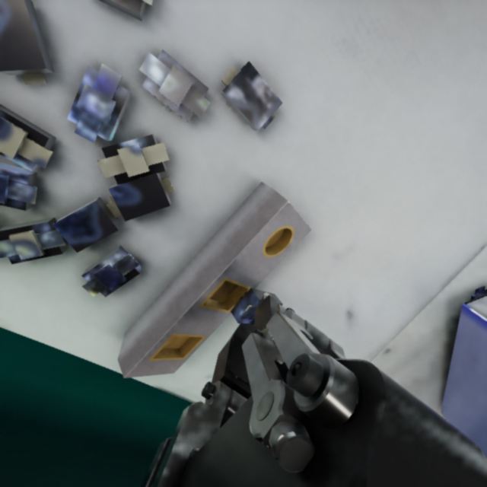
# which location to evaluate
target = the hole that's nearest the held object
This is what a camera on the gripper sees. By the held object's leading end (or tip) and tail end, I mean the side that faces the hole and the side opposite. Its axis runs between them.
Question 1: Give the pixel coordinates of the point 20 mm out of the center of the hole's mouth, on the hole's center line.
(245, 321)
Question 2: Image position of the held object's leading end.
(253, 302)
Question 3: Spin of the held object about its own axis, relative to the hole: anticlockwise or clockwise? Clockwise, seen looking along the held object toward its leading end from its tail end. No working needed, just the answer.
Anticlockwise
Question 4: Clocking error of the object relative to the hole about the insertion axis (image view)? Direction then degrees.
CCW 7 deg
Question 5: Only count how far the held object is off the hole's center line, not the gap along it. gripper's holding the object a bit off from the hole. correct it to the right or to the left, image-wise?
to the left
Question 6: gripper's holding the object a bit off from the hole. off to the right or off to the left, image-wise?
to the right
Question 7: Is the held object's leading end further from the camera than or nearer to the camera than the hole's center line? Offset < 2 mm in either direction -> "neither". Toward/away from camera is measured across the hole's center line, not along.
Further
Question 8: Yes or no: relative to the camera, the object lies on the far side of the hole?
Yes
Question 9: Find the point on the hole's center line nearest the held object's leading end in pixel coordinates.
(237, 310)
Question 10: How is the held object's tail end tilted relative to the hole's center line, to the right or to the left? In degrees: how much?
Left, 2°
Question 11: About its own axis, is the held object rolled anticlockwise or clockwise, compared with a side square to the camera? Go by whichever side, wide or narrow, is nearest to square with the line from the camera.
Anticlockwise
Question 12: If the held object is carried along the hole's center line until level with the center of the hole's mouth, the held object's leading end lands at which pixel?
(243, 288)
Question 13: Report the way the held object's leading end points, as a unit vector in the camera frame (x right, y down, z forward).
[-0.50, -0.60, 0.63]
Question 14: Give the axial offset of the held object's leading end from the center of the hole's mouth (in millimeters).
12 mm
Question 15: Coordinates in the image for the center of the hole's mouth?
(227, 296)
